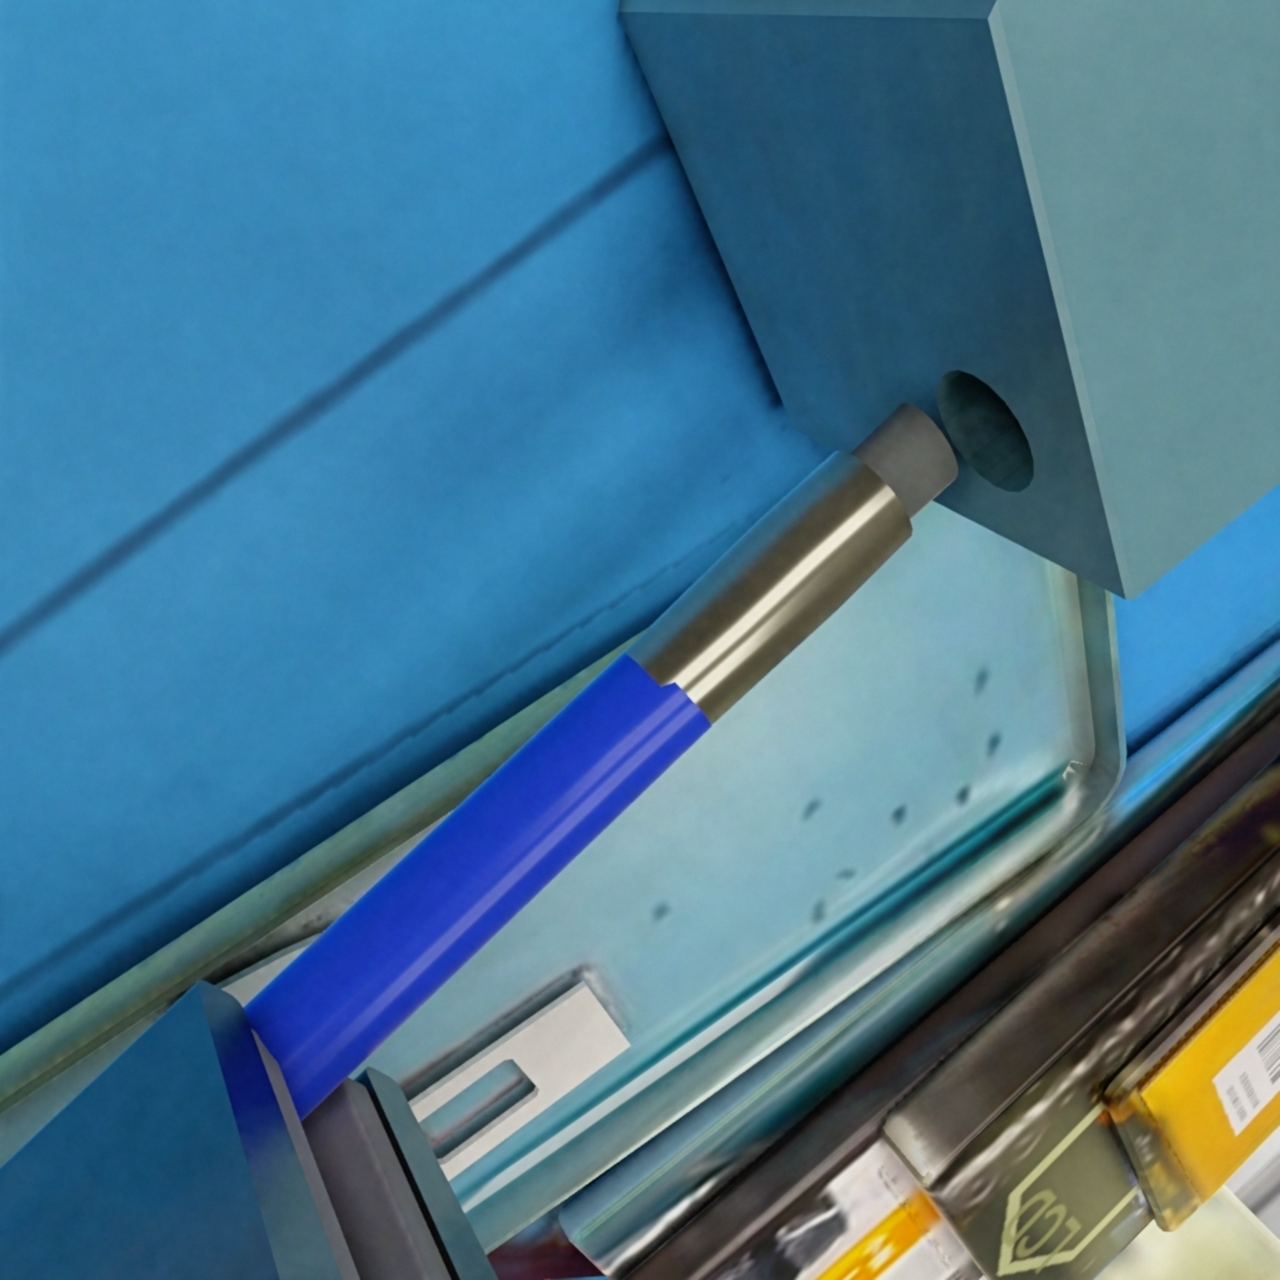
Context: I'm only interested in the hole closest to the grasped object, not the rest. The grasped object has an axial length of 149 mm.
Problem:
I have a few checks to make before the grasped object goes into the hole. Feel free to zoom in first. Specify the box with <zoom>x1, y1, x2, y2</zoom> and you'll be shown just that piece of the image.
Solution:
<zoom>620, 150, 1250, 780</zoom>
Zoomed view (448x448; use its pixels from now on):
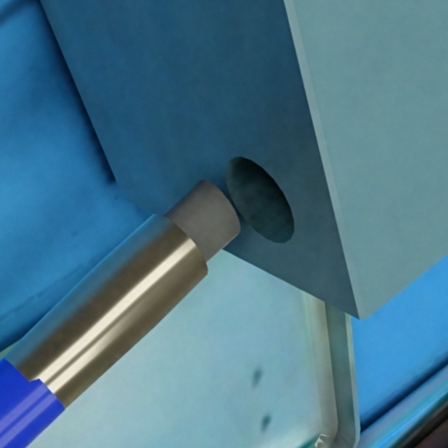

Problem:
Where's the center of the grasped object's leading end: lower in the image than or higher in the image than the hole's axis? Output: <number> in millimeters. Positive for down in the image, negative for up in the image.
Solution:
-1.9

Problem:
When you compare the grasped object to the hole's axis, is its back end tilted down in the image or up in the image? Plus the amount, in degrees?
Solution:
6° down

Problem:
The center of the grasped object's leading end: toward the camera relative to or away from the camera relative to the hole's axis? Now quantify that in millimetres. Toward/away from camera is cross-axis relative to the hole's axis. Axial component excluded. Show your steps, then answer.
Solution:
Leading end at (218, 207), hole at (258, 200)
Gap along the axis ≈ 1.8 mm
Pushed straight in, it lands at (231, 198)
Its miss has a component of 19.6 px away from the camera
Scale that way ≈ 4.32 px/mm
Offset = 19.6 / 4.32 = 4.5 mm
Answer: 4.5 mm away

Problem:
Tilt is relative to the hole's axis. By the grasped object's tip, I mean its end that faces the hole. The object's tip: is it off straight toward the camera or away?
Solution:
Toward, by 3°.

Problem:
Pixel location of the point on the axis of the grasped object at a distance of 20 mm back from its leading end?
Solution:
(85, 334)

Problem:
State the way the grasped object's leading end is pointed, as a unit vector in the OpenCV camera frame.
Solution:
[0.73, -0.68, 0.08]

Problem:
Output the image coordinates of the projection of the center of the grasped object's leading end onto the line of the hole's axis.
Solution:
(245, 211)
